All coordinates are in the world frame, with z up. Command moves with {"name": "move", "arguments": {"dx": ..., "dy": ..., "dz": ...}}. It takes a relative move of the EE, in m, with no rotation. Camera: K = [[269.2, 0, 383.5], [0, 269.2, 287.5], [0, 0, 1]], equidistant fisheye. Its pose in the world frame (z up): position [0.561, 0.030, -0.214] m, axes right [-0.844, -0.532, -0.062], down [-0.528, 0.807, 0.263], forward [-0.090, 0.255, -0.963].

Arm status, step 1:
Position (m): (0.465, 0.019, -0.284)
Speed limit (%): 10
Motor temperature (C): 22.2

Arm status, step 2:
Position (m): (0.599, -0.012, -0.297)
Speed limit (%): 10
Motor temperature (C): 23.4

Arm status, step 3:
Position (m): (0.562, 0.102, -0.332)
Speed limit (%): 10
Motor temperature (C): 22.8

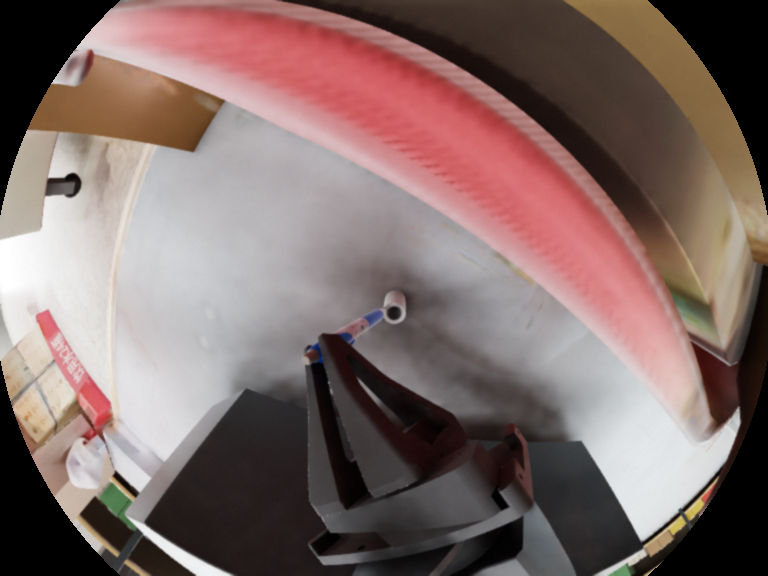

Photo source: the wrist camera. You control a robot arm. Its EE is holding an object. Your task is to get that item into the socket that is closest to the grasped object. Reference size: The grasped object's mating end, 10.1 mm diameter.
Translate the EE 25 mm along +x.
{"name": "move", "arguments": {"dx": 0.025, "dy": 0.000, "dz": 0.000}}

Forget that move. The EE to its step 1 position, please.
{"name": "move", "arguments": {"dx": -0.097, "dy": -0.083, "dz": 0.048}}
